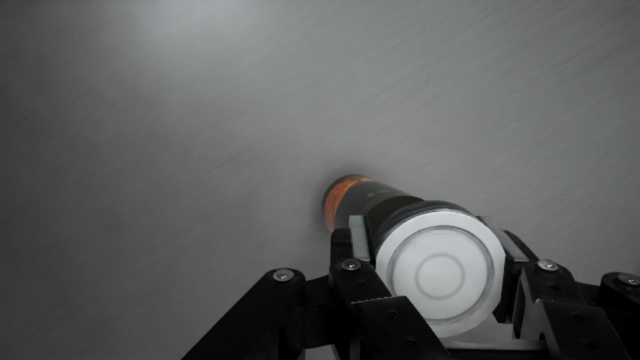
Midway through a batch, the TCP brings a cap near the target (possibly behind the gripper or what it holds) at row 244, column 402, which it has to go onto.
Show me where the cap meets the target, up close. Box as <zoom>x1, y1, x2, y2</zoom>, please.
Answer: <zoom>260, 110, 510, 360</zoom>
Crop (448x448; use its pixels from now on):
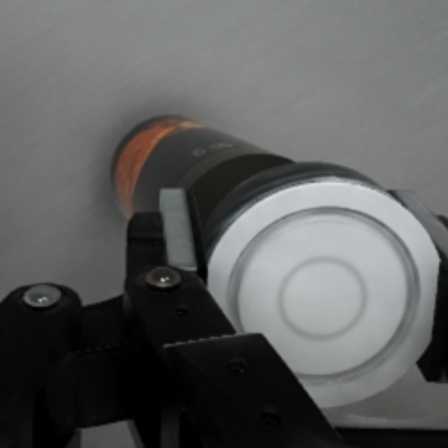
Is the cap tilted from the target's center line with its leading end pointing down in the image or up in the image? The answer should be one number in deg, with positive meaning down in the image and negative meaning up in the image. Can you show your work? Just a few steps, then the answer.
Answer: Leading end at [304, 269]
10 mm back along its center line: [318, 292]
If it were straight, that would be at [327, 286]
The difference has a component of 5.6 px down in the image
At about 5.72 px/mm, that's 5.6 / 5.72 = 1.0 mm
Its tail end leans asin(1.0 / 10) = 6° that way, so its leading end points up in the image
Answer: -6
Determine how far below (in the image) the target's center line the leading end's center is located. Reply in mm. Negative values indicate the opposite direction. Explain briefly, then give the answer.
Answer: Leading end at [304, 269], target at [255, 240]
Gap along the axis ≈ 37.1 mm
Pushed straight on, it lands at [240, 221]
Its miss has a component of 20.2 px up in the image
Scale that way ≈ 4.3 px/mm
Offset = 20.2 / 4.3 = 4.7 mm
Answer: -4.7
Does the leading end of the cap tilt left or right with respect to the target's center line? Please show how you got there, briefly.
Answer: Leading end at [304, 269]
10 mm back along its center line: [318, 292]
If it were straight, that would be at [327, 286]
The difference has a component of 8.6 px left
At about 5.61 px/mm, that's 8.6 / 5.61 = 1.5 mm
Its tail end leans asin(1.5 / 10) = 9° that way, so its leading end points right
Answer: Right
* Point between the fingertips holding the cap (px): [278, 228]
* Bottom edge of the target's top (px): [253, 326]
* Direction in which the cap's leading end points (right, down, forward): [0.00, -0.22, 0.98]
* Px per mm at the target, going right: 4.2
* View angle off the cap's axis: 26°
